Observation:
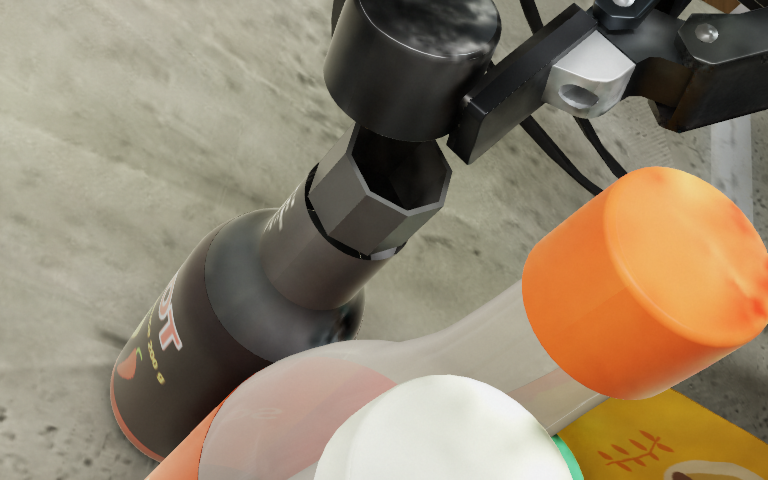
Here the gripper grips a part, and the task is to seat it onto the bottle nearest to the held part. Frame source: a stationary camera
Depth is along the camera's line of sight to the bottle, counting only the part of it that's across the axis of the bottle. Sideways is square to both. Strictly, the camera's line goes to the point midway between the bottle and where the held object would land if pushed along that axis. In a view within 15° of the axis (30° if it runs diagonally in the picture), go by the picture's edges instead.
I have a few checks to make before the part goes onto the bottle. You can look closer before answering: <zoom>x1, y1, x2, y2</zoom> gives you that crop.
<zoom>200, 0, 520, 320</zoom>
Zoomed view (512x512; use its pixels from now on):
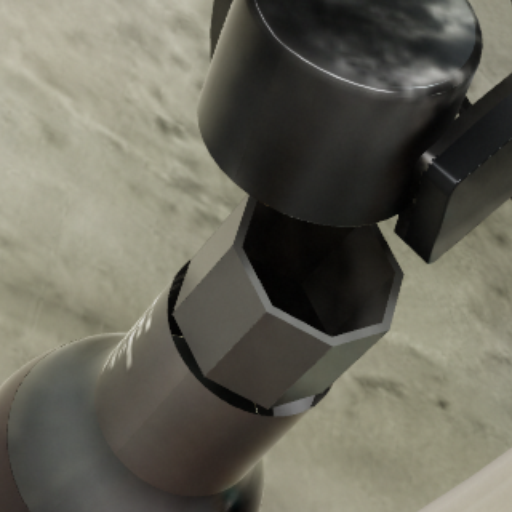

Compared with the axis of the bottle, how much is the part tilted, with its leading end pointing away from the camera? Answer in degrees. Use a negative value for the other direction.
-2.5

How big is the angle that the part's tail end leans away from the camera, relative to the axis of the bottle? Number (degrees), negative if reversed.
2.5

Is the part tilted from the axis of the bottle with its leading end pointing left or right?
right

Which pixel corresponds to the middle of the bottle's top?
[320, 259]

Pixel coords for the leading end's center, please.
[312, 138]

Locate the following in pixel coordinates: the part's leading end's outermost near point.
[251, 200]

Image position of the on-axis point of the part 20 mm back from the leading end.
[358, 29]

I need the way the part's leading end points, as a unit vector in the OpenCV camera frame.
[-0.30, 0.62, 0.73]

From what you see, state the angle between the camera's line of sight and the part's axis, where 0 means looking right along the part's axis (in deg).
50.1°

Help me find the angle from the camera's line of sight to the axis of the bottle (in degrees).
43.3°

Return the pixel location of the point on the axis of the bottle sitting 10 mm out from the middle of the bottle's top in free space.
[353, 224]

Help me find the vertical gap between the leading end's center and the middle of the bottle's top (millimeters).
19.1 mm

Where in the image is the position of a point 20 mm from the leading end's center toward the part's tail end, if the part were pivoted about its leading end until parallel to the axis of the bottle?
[385, 55]

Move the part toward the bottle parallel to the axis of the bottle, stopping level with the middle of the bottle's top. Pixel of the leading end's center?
[249, 210]

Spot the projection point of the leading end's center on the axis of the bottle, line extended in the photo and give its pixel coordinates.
[385, 191]
